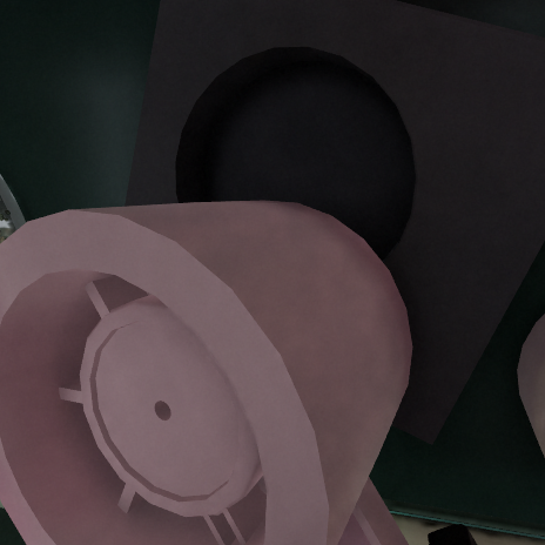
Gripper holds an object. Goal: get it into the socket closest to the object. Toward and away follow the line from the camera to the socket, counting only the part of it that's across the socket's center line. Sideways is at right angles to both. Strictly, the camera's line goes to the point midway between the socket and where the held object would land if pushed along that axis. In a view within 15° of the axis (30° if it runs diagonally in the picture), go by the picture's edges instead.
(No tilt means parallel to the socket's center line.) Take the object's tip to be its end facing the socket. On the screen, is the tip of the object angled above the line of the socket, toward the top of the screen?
No
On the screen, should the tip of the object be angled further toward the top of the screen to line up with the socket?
Yes
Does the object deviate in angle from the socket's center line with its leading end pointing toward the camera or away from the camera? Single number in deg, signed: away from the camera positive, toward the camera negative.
-4
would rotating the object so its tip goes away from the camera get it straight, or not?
yes
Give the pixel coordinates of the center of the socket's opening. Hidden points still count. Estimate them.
(283, 185)
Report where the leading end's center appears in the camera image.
(274, 336)
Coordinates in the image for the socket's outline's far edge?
(195, 247)
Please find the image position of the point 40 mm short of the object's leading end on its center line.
(148, 419)
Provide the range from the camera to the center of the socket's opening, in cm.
11.3 cm
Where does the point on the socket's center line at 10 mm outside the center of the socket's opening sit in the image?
(269, 188)
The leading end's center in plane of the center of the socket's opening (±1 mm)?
no
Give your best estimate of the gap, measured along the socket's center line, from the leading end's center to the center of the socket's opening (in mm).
21.0 mm
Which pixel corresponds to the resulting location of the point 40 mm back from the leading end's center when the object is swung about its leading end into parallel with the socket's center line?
(176, 440)
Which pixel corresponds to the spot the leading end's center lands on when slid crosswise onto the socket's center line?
(250, 191)
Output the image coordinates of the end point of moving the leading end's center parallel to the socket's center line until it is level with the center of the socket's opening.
(301, 307)
